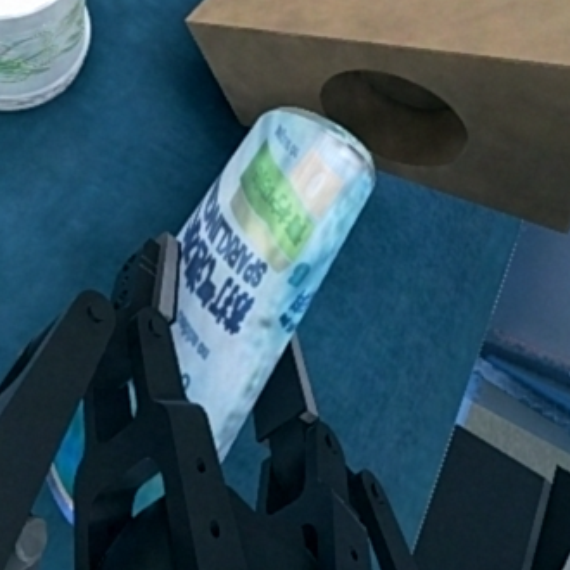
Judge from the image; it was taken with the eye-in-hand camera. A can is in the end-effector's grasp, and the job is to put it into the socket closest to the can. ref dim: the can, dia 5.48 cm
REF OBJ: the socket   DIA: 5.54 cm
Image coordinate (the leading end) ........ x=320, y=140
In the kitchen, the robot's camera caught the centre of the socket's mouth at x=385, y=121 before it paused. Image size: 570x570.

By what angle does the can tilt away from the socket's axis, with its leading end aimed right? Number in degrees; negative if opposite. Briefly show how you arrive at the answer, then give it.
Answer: Leading end at x=320, y=140
50 mm back along its center line: x=259, y=238
If it were straight, that would be at x=260, y=236
The difference has a component of 0.6 px left
At about 2.62 px/mm, that's 0.6 / 2.62 = 0.2 mm
Its back end leans asin(0.2 / 50) = 0° that way
Answer: 0
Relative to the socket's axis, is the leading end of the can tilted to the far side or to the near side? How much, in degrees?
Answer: 6 degrees to the near side
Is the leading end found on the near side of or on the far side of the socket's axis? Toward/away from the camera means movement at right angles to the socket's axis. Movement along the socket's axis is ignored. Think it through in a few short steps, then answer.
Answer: Leading end at x=320, y=140, socket at x=385, y=121
Gap along the axis ≈ 11.7 mm
Pushed straight in, it lands at x=332, y=121
Its miss has a component of 24.6 px to the far side
Scale that way ≈ 1.27 px/mm
Offset = 24.6 / 1.27 = 19.4 mm
Answer: Far side
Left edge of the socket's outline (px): x=321, y=88
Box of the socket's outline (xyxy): [320, 69, 468, 166]
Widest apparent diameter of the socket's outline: 157 px
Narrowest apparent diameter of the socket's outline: 81 px
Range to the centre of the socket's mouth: 16.8 cm
